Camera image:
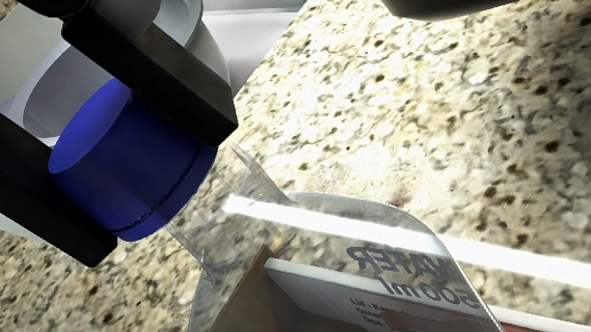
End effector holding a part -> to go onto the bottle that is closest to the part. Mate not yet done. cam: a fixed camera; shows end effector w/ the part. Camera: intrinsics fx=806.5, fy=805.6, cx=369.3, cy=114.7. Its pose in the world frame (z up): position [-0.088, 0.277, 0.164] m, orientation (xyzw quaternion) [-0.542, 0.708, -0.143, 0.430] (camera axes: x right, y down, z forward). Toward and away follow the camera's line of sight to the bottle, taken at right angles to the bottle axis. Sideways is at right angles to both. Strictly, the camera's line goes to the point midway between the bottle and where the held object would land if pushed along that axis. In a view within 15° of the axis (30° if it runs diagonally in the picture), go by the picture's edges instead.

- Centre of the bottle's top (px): [202, 185]
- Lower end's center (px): [171, 179]
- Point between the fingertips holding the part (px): [165, 176]
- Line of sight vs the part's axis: 67.1°
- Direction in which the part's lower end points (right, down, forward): [0.63, 0.59, 0.51]
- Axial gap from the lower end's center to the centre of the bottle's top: 7.6 mm
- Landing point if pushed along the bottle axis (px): [191, 201]
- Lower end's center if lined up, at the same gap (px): [182, 164]

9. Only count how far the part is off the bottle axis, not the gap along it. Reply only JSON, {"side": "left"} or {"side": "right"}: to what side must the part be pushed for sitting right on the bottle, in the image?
{"side": "right"}

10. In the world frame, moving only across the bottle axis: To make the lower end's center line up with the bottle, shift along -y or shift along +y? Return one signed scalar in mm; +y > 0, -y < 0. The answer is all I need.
-2.5

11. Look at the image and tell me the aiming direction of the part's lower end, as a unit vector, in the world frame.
[-0.02, -0.20, -0.98]

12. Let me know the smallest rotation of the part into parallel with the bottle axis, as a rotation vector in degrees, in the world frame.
[12, -1, 0]

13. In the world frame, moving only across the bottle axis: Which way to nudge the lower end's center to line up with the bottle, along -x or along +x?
+x

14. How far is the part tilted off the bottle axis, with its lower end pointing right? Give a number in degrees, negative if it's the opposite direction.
9.0

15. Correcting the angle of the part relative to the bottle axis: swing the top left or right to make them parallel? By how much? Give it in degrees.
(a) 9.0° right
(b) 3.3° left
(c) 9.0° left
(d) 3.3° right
a

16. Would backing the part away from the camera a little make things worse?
No

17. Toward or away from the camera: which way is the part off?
Toward the camera

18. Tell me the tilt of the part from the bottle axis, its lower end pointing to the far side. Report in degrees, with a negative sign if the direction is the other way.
-7.7

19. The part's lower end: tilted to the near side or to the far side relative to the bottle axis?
Near side
